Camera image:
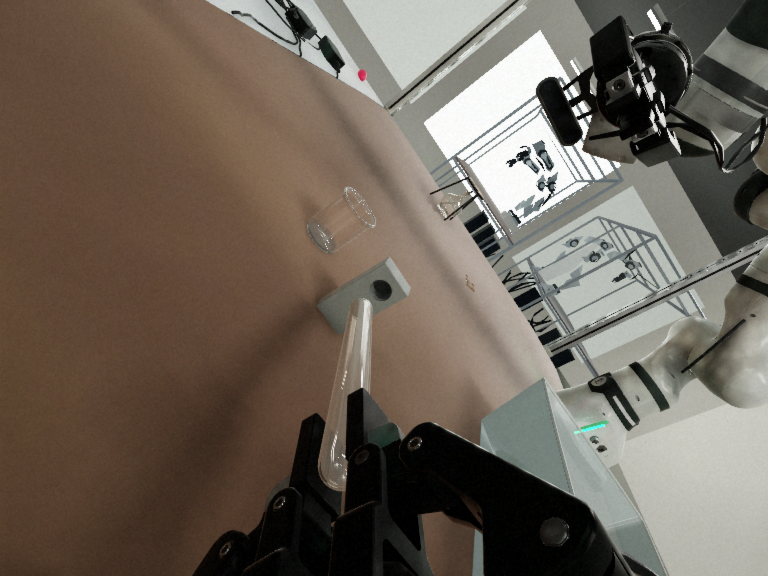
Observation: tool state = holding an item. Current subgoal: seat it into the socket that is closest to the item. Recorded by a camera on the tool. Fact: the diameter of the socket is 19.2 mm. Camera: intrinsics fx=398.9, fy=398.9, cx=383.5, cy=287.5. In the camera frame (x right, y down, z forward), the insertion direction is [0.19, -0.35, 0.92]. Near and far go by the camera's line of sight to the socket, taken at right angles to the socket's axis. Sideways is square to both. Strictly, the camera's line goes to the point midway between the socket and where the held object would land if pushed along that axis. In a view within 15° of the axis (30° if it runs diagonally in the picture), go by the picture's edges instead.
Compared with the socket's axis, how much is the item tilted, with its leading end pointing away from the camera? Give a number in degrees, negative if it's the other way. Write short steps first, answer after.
If it were straight, the item would be seen about 28° from end-on
It's seen about 19° from end-on
Its rear end leans 28 - 19 = 9° closer to the camera, so its leading end points farther from the camera
Answer: 9

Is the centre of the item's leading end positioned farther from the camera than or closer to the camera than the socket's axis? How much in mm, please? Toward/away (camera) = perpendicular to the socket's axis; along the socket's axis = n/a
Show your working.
Leading end at [360, 308], socket at [380, 290]
Gap along the axis ≈ 32.2 mm
Pushed straight in, it lands at [370, 293]
Its miss has a component of 7.7 px farther from the camera
Scale that way ≈ 1.08 px/mm
Offset = 7.7 / 1.08 = 7.1 mm
Answer: farther, 7.1 mm

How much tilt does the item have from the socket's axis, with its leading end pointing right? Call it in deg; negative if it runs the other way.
-8
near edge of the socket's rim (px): [385, 281]
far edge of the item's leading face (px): [355, 318]
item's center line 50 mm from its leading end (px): [358, 333]
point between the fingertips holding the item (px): [346, 418]
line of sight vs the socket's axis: 24 deg
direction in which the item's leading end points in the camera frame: [-0.02, -0.28, 0.96]
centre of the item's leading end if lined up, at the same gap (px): [372, 305]
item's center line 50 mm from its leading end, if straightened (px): [342, 339]
